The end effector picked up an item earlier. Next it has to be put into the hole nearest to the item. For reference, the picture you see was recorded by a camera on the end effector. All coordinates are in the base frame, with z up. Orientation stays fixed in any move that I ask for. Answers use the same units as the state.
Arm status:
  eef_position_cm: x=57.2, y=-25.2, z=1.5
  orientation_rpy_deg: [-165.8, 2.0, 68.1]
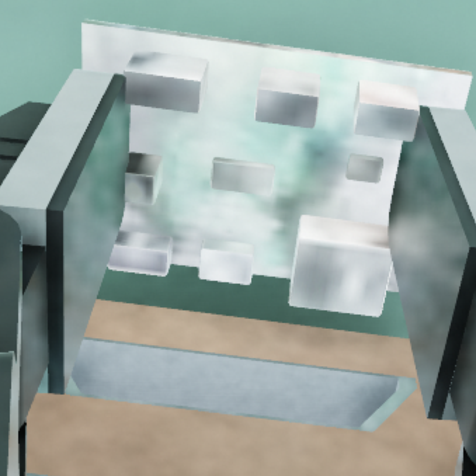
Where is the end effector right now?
x=57.2, y=-25.2, z=1.5
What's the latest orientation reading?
[-165.8, 2.0, 68.1]
